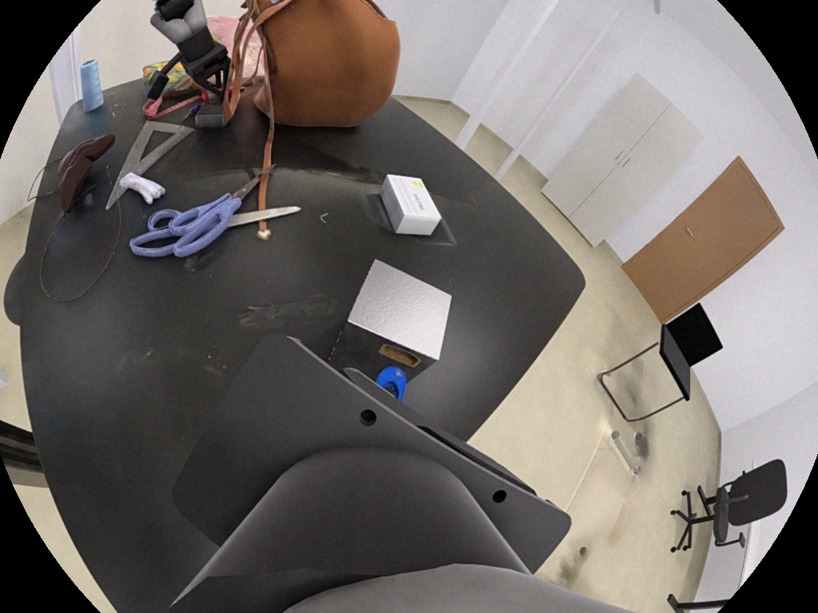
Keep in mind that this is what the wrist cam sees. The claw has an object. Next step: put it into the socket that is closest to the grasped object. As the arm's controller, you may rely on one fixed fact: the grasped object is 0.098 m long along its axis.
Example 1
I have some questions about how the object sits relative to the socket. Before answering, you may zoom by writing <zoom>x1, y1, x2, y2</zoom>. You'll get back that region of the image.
<zoom>340, 300, 440, 400</zoom>
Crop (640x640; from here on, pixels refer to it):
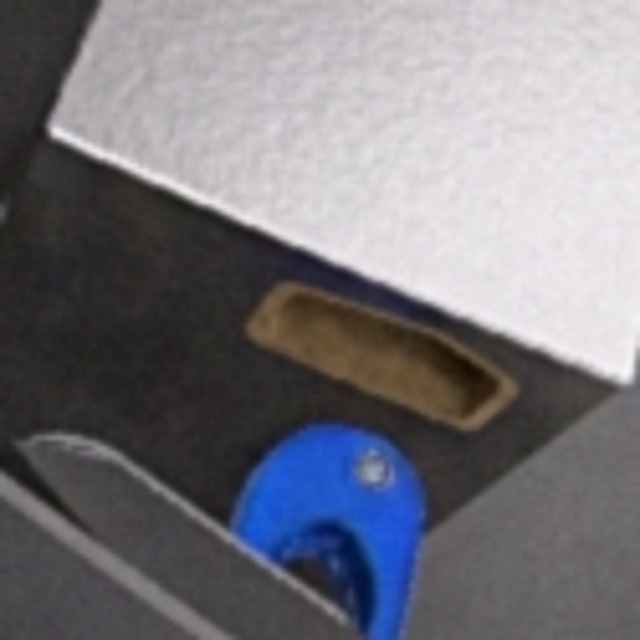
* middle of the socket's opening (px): [385, 355]
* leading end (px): [356, 444]
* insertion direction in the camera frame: [0.23, -0.76, 0.61]
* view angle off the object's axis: 61°
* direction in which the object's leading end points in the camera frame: [0.23, -0.72, 0.66]
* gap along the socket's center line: 11 mm
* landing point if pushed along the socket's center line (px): [383, 354]

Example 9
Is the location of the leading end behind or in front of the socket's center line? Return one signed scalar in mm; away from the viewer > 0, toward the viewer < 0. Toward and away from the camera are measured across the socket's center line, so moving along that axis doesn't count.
0

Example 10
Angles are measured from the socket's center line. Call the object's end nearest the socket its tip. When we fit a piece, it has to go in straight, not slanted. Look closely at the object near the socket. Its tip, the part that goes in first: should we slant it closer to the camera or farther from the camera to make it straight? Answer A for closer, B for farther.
A

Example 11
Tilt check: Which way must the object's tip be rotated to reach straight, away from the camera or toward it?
The tip must be rotated 4° toward the camera.
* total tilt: 4°
